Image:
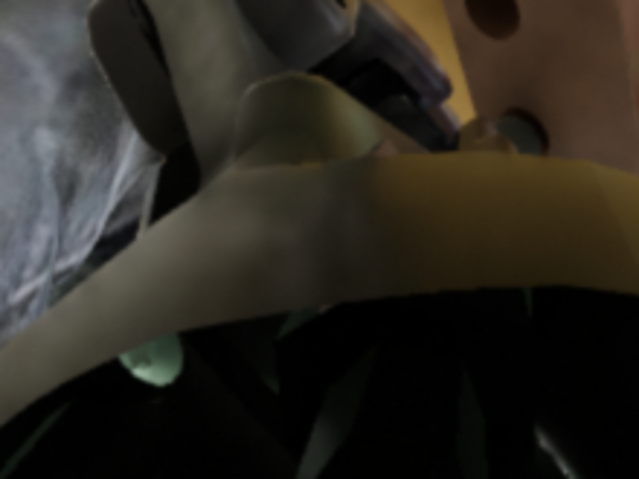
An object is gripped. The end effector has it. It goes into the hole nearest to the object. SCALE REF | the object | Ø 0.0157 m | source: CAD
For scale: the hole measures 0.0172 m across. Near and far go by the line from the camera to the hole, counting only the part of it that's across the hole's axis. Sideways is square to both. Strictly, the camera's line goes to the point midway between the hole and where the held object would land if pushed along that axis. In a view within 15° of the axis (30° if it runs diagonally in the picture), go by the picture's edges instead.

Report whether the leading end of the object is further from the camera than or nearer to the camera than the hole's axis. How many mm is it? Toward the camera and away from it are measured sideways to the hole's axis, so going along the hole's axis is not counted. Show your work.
Leading end at (519, 138), hole at (523, 134)
Gap along the axis ≈ 0.9 mm
Pushed straight in, it lands at (521, 137)
Its miss has a component of 3.7 px further from the camera
Scale that way ≈ 2.3 px/mm
Offset = 3.7 / 2.3 = 1.6 mm
Final answer: further, 1.6 mm
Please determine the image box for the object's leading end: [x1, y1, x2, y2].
[495, 114, 544, 162]
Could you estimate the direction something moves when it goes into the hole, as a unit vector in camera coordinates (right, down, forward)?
[0.62, -0.56, 0.56]
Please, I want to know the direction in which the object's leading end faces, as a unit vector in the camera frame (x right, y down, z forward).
[0.56, -0.54, 0.63]
